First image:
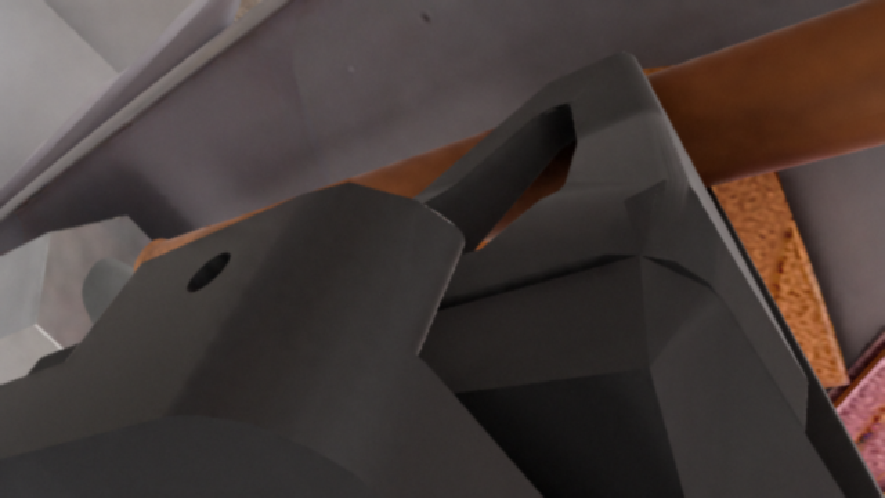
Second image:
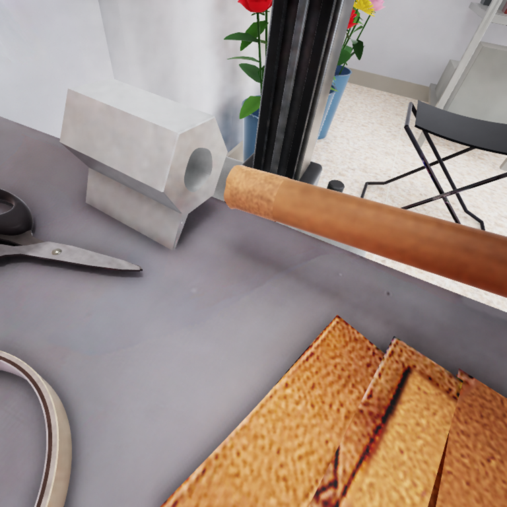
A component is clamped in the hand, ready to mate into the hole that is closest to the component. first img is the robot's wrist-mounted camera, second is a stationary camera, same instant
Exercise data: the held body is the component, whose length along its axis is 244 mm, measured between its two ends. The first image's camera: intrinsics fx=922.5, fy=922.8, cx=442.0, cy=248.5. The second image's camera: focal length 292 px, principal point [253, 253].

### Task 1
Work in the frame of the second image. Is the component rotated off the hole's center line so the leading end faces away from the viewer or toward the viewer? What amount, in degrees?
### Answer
Away, 4.1°
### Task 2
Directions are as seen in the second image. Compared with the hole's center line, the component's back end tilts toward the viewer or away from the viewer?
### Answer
Toward
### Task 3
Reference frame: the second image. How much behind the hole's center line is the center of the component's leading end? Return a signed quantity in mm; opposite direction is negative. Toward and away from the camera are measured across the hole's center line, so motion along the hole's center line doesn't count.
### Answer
-0.2
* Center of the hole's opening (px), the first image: [118, 298]
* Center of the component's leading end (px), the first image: [166, 281]
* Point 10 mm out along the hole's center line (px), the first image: [142, 289]
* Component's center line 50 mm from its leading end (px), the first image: [299, 242]
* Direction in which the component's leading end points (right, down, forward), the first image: [-0.73, 0.18, 0.66]
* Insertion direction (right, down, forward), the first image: [-0.78, 0.26, 0.57]
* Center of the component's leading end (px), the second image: [234, 185]
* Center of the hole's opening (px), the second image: [199, 169]
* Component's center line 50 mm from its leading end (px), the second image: [349, 220]
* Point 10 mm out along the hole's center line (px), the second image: [217, 177]
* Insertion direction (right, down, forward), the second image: [-0.86, -0.43, 0.28]
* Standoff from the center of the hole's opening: 19.1 mm
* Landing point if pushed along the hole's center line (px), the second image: [198, 170]
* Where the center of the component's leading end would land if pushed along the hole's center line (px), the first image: [119, 299]
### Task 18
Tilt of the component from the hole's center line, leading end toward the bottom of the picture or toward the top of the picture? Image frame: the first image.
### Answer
Up
